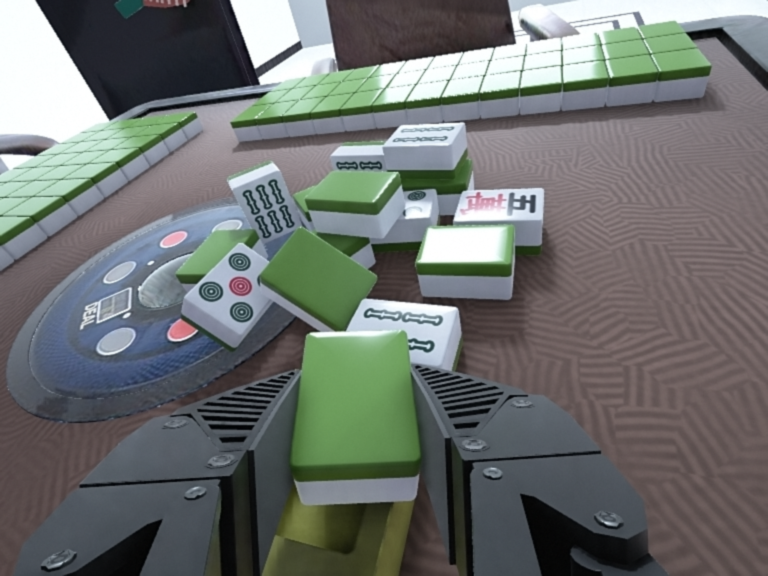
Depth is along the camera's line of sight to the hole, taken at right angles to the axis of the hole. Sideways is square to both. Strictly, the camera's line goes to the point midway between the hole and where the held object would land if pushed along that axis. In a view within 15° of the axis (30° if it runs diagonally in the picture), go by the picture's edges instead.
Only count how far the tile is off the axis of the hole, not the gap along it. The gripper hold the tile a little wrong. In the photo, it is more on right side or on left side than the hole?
Right side
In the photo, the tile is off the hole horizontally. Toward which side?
The right side
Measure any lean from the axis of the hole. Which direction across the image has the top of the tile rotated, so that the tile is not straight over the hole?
Right
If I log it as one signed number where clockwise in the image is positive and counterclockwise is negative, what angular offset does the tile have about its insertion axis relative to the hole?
-18°
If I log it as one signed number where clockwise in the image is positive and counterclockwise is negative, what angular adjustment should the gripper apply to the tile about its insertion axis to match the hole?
18°
